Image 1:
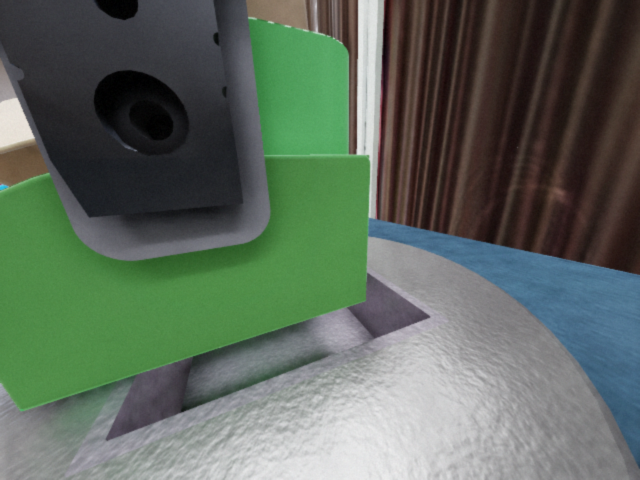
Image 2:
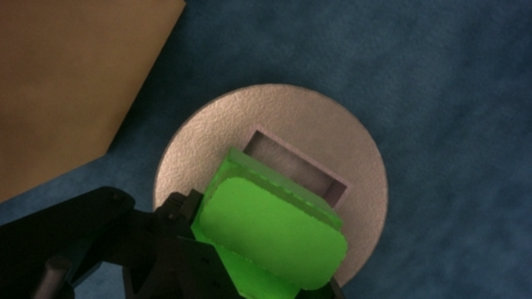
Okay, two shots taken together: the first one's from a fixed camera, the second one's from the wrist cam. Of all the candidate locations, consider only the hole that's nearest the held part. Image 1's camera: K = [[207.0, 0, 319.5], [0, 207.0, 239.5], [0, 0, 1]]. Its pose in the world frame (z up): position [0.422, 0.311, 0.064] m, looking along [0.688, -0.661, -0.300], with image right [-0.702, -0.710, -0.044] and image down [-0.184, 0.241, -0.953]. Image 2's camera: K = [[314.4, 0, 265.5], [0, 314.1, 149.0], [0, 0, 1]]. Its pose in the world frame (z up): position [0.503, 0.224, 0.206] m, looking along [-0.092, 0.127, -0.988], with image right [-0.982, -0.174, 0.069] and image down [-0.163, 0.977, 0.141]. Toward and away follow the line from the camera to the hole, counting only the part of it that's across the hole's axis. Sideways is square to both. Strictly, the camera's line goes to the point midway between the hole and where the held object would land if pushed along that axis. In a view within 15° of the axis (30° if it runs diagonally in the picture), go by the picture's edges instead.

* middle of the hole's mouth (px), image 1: (279, 287)
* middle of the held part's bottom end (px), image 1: (234, 277)
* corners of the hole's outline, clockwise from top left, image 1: (187, 269), (327, 244), (431, 317), (103, 442)
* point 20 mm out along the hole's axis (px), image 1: (272, 229)
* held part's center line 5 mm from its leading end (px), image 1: (231, 264)
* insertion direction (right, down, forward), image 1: [0.04, 0.95, 0.30]
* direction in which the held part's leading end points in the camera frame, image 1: [0.04, 0.95, 0.31]
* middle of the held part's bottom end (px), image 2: (250, 219)
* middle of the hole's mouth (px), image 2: (273, 204)
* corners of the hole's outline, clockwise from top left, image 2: (256, 129), (347, 186), (289, 273), (198, 222)
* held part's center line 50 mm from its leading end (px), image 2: (254, 262)
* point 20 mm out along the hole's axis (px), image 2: (277, 216)
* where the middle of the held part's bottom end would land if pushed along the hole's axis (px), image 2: (250, 217)
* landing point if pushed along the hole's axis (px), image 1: (235, 286)
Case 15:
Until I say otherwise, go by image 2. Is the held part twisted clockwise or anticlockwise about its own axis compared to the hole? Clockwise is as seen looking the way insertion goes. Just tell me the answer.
anticlockwise
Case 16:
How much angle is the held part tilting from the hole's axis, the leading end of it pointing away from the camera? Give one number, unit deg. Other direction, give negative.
0
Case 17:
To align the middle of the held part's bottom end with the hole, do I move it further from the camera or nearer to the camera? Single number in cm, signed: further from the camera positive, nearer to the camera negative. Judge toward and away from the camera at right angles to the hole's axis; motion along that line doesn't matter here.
-0.52
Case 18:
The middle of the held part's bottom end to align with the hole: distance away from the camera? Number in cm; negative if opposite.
-0.52
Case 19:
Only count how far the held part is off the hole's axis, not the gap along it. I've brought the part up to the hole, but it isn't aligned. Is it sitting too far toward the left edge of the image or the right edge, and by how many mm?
The left edge, 14.5 mm
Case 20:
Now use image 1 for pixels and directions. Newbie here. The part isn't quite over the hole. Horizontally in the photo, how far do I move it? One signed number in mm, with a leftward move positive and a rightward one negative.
-13.8 mm
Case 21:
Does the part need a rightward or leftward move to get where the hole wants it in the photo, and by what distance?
Rightward, 13.8 mm
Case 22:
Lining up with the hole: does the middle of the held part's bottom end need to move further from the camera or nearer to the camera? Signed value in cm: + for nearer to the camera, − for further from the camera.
0.68
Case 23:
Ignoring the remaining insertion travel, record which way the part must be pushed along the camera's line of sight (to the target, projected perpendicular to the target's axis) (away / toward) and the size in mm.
Toward, 6.8 mm
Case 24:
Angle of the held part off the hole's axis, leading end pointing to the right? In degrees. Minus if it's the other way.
0
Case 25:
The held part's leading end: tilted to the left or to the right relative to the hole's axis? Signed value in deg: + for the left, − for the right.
0
